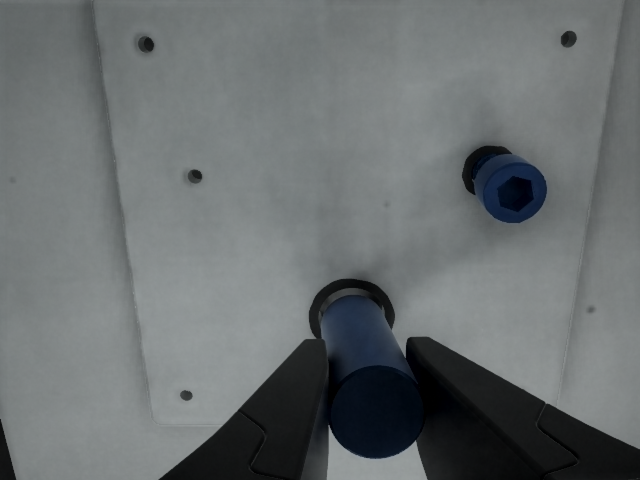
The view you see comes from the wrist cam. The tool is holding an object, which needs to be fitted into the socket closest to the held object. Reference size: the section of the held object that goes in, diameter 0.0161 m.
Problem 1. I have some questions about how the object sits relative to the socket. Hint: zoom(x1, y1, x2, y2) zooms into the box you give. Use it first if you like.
zoom(180, 180, 480, 480)
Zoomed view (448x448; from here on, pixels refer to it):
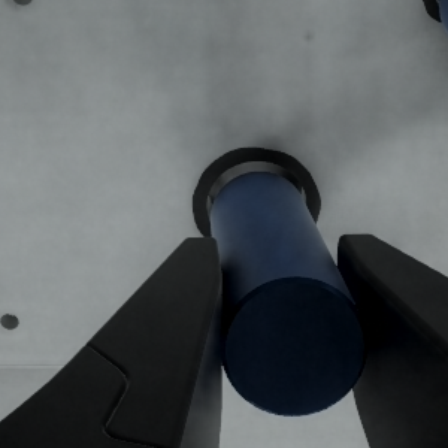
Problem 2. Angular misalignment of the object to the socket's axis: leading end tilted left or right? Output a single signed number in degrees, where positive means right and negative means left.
-3
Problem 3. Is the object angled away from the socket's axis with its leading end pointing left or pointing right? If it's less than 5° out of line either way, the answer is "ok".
ok
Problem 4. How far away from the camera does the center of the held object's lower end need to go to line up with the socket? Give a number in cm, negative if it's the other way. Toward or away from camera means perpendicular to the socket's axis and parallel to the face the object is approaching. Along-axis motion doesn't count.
0.01
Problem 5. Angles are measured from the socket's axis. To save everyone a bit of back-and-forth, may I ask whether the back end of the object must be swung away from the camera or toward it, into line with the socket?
Away
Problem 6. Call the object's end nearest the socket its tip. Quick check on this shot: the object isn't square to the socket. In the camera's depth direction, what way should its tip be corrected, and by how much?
Toward the camera, 13°
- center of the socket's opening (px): (256, 206)
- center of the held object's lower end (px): (258, 217)
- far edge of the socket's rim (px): (260, 249)
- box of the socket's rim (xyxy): [207, 161, 307, 249]
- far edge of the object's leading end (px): (263, 263)
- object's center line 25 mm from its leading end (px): (272, 268)
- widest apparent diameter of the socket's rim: 100 px
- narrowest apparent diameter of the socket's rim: 88 px
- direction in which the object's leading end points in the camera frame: [-0.02, -0.13, 0.99]
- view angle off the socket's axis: 29°
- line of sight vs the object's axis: 17°
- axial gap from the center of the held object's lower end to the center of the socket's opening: 0.40 cm
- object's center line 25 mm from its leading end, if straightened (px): (266, 306)
